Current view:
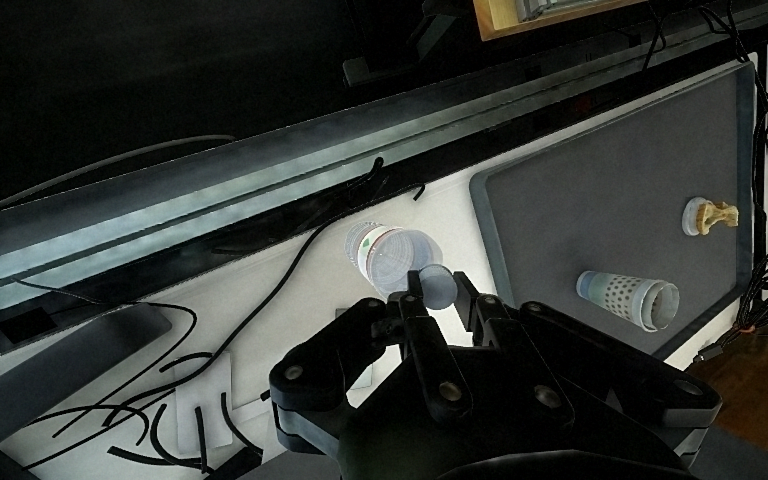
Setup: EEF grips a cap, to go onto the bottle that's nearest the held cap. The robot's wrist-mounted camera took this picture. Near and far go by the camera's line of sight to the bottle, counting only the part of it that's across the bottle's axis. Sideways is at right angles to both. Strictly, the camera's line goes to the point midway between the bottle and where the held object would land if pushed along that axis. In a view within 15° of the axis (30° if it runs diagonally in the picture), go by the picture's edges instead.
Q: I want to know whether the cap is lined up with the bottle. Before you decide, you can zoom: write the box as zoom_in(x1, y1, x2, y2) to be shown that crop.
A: zoom_in(370, 220, 470, 320)
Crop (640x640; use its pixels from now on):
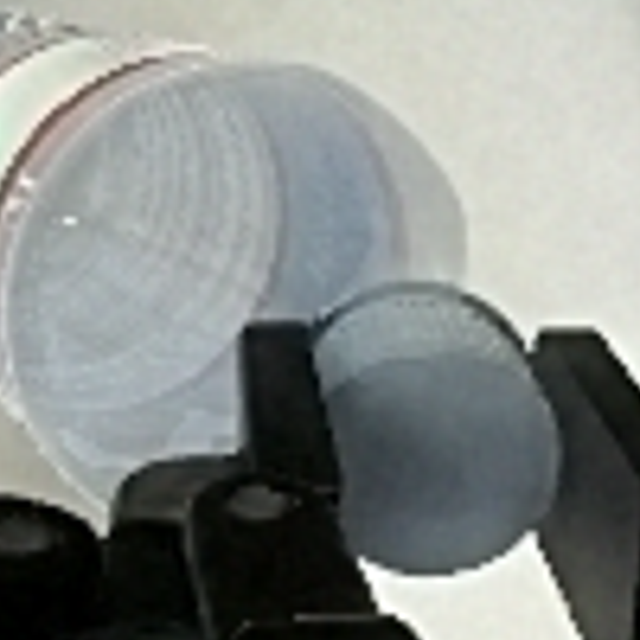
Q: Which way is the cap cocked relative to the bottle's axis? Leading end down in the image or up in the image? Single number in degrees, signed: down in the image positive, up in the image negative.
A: -17
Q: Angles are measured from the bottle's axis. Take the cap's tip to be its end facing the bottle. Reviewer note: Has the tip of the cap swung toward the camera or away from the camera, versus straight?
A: The tip has swung 15° away from the camera.
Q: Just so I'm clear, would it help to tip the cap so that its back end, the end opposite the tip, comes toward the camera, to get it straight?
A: No
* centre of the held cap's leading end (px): (407, 396)
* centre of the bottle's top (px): (368, 376)
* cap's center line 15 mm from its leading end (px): (430, 460)
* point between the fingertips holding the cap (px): (411, 406)
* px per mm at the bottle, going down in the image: 8.8
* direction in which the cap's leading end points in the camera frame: [0.04, -0.25, 0.97]
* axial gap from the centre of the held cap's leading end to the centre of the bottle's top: 8 mm
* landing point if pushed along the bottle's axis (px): (370, 375)
